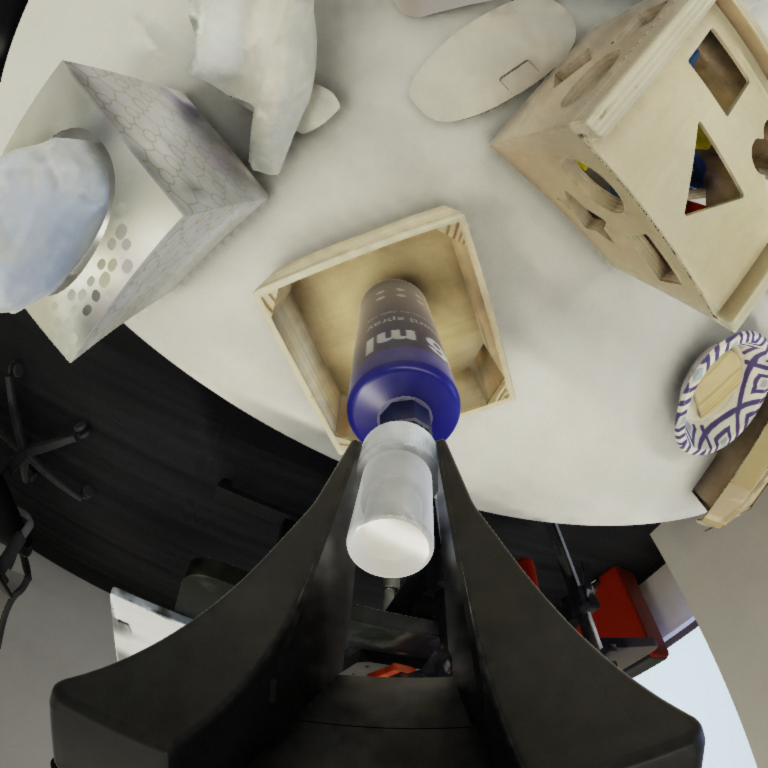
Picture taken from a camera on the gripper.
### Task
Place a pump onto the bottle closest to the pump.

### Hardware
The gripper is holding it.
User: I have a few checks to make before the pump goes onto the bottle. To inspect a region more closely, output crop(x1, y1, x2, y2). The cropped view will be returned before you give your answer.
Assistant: crop(170, 320, 510, 660)
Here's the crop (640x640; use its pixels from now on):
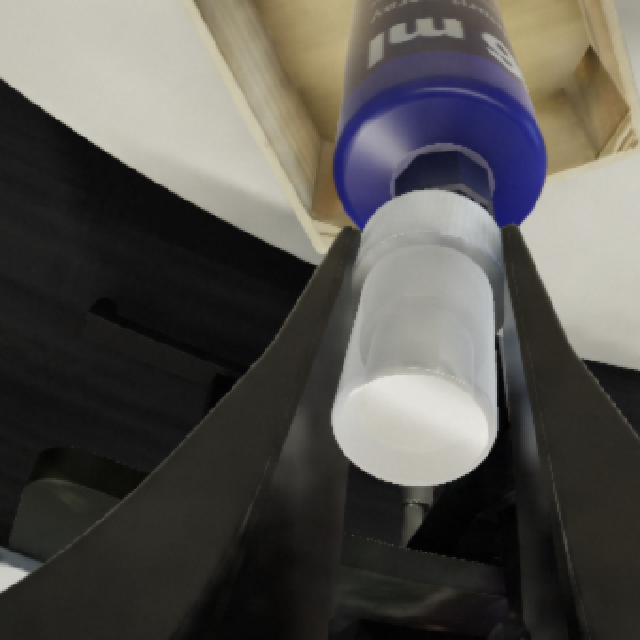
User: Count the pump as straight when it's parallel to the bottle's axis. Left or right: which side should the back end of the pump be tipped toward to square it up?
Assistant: Right
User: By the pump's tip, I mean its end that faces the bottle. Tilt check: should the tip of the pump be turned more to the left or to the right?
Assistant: left
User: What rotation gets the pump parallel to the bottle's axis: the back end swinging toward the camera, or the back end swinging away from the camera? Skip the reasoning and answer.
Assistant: Away
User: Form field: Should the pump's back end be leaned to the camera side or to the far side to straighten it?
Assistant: The back end should be leaned 13° to the far side.
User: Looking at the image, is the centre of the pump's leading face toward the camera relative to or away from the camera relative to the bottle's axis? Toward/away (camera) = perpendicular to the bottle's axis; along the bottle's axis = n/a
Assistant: Toward
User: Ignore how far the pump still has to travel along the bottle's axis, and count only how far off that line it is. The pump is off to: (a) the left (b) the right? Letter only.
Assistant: a
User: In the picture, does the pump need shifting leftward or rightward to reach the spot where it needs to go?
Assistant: It needs shifting rightward.
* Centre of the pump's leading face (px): (432, 257)
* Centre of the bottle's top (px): (446, 226)
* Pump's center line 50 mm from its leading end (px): (413, 430)
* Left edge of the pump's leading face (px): (359, 261)
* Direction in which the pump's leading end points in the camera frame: [0.08, -0.29, 0.95]
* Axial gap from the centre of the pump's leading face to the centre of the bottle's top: 17.1 mm
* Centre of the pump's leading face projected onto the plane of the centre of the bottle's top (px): (428, 204)
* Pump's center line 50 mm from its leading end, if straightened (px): (448, 482)
